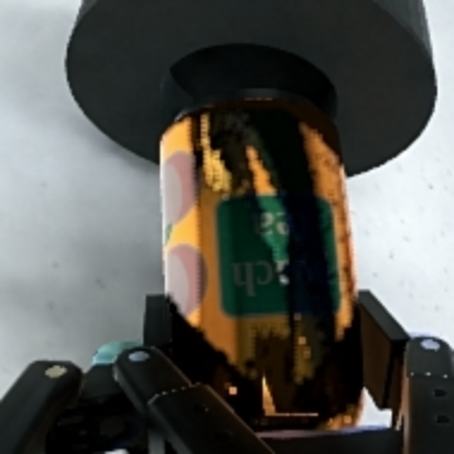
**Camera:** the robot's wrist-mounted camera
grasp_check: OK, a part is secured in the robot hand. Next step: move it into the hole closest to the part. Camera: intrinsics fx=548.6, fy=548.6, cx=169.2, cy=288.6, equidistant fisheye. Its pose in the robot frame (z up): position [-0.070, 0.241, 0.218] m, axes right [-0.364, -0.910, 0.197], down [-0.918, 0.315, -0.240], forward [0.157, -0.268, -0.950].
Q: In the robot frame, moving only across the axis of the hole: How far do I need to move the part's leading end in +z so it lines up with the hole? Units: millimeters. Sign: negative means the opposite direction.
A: +2.5

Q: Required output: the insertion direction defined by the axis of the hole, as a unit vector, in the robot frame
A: [0.87, -0.50, 0.00]

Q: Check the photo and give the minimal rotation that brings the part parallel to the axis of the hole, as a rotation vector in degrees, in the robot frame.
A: [2, 4, -11]

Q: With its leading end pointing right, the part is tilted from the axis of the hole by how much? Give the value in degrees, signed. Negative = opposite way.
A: -9

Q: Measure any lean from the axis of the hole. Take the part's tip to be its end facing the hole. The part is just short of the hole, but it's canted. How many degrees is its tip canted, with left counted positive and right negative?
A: +9°

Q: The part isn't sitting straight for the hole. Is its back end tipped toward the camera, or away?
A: Away
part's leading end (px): (247, 123)
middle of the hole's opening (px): (248, 102)
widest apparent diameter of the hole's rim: 178 px
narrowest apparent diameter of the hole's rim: 104 px
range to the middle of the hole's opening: 18.4 cm
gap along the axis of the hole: 6.4 mm
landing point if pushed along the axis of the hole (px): (249, 107)
